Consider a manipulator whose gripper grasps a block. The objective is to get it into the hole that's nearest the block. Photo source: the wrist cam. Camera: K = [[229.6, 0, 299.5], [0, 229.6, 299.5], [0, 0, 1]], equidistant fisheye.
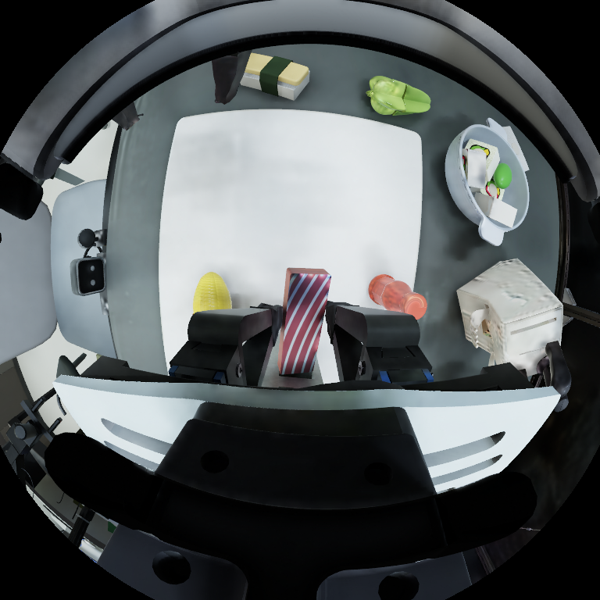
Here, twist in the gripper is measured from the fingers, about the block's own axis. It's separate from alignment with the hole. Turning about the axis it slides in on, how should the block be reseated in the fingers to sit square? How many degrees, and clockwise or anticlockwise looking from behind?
17 degrees clockwise
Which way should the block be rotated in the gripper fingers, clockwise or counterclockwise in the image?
Clockwise
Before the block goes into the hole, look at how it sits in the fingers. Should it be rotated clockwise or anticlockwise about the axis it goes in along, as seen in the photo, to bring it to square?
It should be rotated clockwise.
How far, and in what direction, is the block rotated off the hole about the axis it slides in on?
14 degrees counterclockwise
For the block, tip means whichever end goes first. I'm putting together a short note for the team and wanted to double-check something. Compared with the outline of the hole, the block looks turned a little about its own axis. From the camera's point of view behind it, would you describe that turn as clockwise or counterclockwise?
Counterclockwise
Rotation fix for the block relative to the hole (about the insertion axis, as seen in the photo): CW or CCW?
CW
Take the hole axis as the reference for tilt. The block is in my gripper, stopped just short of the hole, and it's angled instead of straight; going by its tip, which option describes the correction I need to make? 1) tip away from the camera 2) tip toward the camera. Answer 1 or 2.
2
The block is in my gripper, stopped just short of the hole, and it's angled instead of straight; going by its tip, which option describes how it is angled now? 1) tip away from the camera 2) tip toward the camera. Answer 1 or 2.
1
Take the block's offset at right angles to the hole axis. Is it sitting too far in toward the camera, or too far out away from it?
Too far out away from it
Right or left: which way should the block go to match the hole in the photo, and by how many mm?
Right, 2 mm
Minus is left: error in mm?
-2 mm
